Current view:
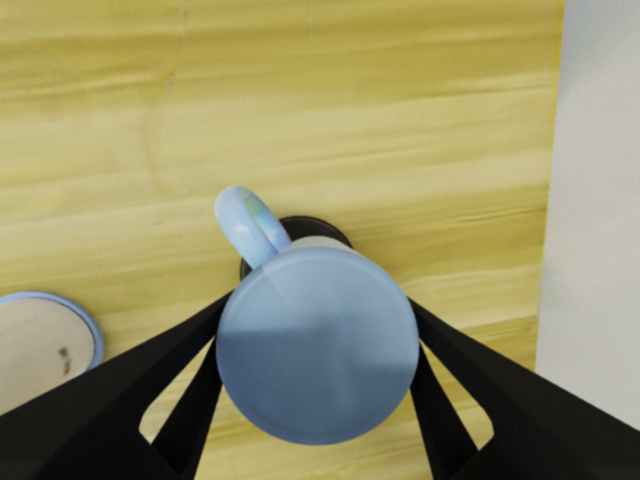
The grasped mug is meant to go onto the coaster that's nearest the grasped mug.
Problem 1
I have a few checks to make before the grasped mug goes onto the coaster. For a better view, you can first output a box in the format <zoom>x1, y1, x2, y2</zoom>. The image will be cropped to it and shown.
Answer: <zoom>140, 150, 470, 480</zoom>
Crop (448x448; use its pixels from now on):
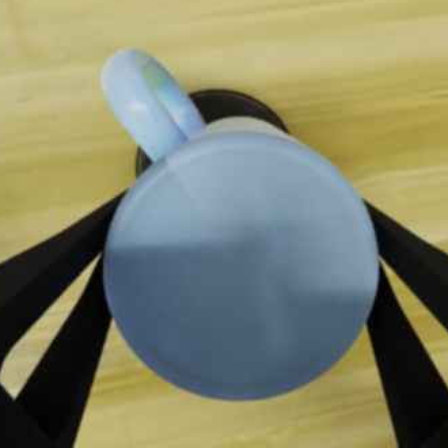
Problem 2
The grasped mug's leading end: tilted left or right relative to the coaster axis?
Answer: right
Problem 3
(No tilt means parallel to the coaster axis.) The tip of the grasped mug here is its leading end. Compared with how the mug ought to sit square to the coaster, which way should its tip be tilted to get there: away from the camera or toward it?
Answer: Toward it
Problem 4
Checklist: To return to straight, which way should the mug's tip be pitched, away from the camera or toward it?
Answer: The tip should be pitched 7.5° toward the camera.
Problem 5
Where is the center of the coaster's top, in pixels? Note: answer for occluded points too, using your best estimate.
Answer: (218, 170)
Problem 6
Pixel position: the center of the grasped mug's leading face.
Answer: (239, 183)
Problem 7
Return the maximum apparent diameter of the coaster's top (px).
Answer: 163 px
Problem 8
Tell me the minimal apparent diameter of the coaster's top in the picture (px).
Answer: 152 px
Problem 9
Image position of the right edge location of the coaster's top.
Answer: (297, 161)
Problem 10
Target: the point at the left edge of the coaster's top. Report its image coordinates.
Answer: (135, 179)
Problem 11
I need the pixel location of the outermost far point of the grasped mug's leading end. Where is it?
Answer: (245, 249)
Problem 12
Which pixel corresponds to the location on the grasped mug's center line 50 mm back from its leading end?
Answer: (240, 216)
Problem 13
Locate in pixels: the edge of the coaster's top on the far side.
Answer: (225, 242)
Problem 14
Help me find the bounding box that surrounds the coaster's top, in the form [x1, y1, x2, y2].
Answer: [134, 89, 296, 243]
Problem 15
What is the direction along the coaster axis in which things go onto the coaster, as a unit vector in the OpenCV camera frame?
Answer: [-0.09, -0.18, 0.98]
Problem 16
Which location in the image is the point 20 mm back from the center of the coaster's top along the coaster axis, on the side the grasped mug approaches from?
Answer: (218, 181)
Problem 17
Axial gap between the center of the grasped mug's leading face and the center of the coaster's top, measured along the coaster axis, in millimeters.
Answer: Hard to tell at this size: probably 9 to 30 mm. A closer look would settle it.
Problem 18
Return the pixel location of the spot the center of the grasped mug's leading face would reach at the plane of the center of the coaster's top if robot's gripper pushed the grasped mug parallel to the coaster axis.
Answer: (236, 168)
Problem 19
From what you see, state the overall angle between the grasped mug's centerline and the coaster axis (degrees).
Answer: 8.1 degrees
